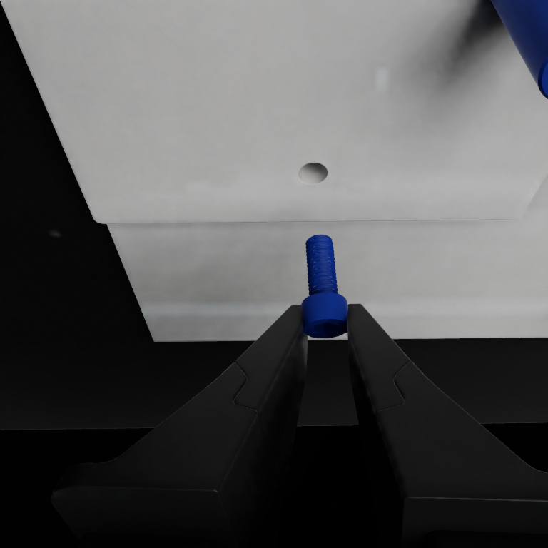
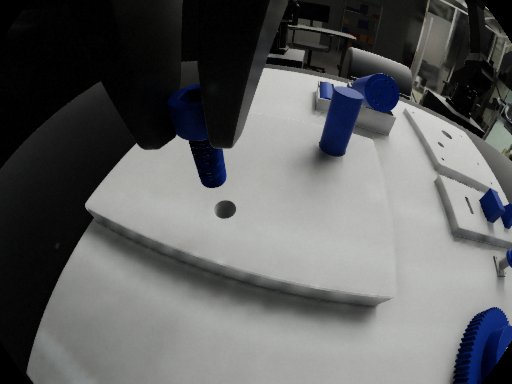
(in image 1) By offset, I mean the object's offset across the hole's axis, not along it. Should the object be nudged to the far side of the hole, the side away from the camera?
No
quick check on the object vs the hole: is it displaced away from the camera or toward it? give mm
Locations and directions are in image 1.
away from the camera, 5.3 mm
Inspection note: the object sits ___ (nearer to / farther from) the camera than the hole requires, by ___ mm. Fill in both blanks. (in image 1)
Farther from, 5.3 mm
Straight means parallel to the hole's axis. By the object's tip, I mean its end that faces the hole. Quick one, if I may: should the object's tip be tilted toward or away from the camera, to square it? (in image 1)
Away
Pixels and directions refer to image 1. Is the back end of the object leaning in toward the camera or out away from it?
away
